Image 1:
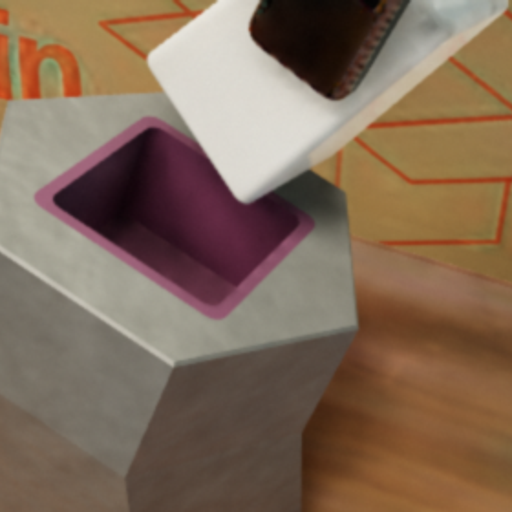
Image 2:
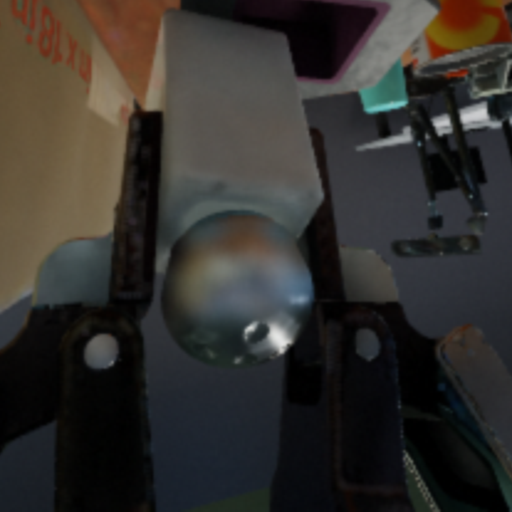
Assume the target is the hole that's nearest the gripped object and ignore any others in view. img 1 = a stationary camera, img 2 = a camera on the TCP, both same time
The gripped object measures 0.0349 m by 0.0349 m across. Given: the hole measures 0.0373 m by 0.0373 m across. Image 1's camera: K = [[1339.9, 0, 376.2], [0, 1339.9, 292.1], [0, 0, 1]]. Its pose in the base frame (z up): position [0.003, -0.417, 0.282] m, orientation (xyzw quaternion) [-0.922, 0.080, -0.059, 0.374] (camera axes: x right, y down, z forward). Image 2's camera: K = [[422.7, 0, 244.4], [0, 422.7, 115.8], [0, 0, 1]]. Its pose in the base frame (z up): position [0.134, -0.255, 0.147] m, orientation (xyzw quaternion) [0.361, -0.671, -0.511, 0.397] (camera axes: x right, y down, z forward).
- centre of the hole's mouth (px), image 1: x=181, y=210
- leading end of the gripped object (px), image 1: x=242, y=109
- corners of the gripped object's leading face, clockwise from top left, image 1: x=139, y=58, x=243, y=18, x=334, y=155, x=239, y=209
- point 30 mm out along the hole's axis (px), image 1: x=230, y=89
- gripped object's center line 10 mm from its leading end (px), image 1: x=272, y=85
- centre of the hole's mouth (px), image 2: x=296, y=42
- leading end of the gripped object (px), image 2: x=213, y=71
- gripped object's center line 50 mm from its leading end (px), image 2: x=227, y=206
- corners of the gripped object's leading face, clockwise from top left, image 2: x=164, y=4, x=288, y=32, x=251, y=124, x=143, y=107
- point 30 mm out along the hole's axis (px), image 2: x=303, y=131
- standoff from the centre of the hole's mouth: 10.5 mm
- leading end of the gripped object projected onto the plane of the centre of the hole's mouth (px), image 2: x=213, y=42
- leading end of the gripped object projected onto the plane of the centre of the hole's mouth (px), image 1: x=225, y=148
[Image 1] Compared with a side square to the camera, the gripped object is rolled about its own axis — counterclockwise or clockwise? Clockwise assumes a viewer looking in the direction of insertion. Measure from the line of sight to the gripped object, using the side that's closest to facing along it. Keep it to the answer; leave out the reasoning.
clockwise
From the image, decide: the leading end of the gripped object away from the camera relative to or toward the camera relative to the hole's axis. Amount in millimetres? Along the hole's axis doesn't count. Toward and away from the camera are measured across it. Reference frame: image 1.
away, 25.1 mm
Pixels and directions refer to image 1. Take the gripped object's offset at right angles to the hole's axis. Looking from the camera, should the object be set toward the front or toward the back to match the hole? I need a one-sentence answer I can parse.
It should be set toward the front.
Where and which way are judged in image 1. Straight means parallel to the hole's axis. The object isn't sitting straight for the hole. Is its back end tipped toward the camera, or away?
Toward
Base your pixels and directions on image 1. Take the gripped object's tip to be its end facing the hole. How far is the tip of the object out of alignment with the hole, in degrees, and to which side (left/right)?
22 degrees, left
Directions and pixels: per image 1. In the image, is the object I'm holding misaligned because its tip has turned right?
No
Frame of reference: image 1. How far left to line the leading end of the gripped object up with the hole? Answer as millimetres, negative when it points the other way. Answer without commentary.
+3.4
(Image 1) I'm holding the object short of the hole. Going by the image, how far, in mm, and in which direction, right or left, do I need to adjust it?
3.4 mm, left
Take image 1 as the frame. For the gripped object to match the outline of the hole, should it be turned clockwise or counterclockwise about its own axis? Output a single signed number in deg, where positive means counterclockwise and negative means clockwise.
+8
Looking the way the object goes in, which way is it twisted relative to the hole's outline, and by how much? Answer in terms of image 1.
Clockwise, 8°
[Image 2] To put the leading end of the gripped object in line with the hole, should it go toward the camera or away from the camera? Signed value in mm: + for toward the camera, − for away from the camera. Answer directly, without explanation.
-1.2
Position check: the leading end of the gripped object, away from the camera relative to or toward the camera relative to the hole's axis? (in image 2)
toward
